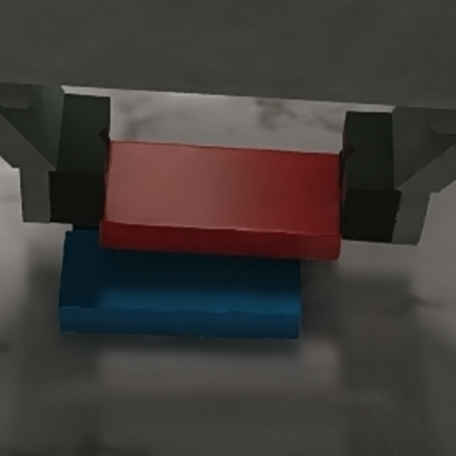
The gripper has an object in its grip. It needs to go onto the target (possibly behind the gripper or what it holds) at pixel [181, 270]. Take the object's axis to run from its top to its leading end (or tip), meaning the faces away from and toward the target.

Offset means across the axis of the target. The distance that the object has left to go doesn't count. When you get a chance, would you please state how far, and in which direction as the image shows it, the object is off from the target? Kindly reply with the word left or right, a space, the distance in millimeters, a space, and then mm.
right 6.8 mm
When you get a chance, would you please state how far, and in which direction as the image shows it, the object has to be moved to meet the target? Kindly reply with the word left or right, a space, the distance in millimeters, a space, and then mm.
left 6.8 mm
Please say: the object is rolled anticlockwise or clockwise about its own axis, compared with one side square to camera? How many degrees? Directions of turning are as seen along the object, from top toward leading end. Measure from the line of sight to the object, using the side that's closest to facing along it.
anticlockwise, 2°
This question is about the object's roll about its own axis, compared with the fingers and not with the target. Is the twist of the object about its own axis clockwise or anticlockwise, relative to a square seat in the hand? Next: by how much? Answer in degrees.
0°
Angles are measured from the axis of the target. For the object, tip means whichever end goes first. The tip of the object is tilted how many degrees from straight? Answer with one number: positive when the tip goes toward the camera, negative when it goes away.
-9°
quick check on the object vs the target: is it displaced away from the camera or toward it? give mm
away from the camera, 10.6 mm
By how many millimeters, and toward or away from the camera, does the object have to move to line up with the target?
10.6 mm toward the camera.
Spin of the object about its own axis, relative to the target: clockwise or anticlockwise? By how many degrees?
clockwise, 1°
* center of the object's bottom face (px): (220, 212)
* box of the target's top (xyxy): [56, 228, 302, 314]
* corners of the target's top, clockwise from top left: (64, 228), (301, 235), (302, 314), (56, 307)
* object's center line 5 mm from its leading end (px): (222, 195)
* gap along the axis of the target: 4.7 mm
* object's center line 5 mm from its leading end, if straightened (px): (221, 192)
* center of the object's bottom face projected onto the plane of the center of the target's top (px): (220, 231)
